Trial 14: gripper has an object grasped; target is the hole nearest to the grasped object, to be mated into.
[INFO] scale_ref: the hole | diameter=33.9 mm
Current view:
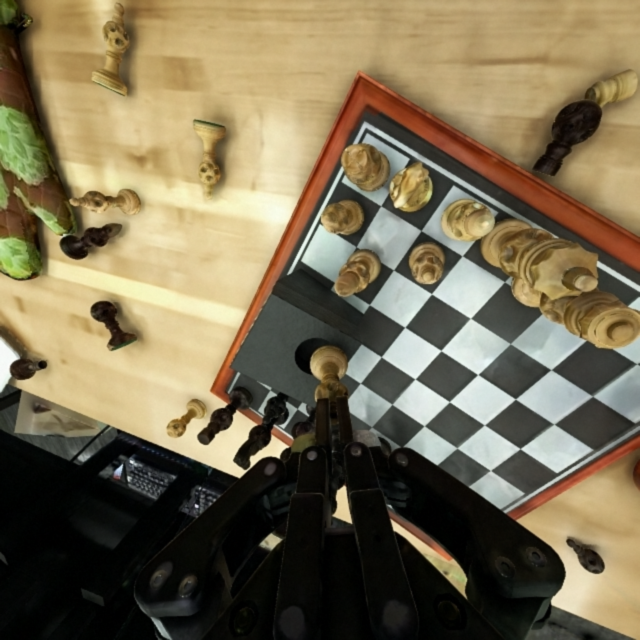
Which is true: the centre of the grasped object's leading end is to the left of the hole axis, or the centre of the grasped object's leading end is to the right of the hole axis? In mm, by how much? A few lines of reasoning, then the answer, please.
Leading end at (328, 361), hole at (316, 357)
Gap along the axis ≈ 6.6 mm
Pushed straight in, it lands at (328, 357)
Its miss has a component of 12.4 px to the right
Scale that way ≈ 1.27 px/mm
Offset = 12.4 / 1.27 = 9.8 mm
Final answer: 9.8 mm right

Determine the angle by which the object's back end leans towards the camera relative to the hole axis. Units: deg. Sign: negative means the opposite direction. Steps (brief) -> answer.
If it were straight, the object would be seen about 31° from end-on
It's seen about 29° from end-on
Its back end leans 31 - 29 = 2° nearer to the camera, so its leading end points further from the camera
Final answer: 2

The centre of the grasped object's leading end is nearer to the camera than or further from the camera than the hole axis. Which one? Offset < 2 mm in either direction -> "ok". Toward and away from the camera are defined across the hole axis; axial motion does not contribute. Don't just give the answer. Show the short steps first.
Leading end at (328, 361), hole at (316, 357)
Gap along the axis ≈ 6.6 mm
Pushed straight in, it lands at (328, 357)
Its miss has a component of 0.5 px further from the camera
Scale that way ≈ 1.1 px/mm
Offset = 0.5 / 1.1 = 0.5 mm
Final answer: ok

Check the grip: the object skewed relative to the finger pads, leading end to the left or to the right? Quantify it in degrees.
0°
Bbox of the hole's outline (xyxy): [294, 337, 337, 375]
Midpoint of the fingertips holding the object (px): (332, 409)
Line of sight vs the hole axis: 30°
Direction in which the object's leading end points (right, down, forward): [-0.01, -0.36, 0.93]
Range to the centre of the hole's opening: 23.6 cm
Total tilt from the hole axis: 2°
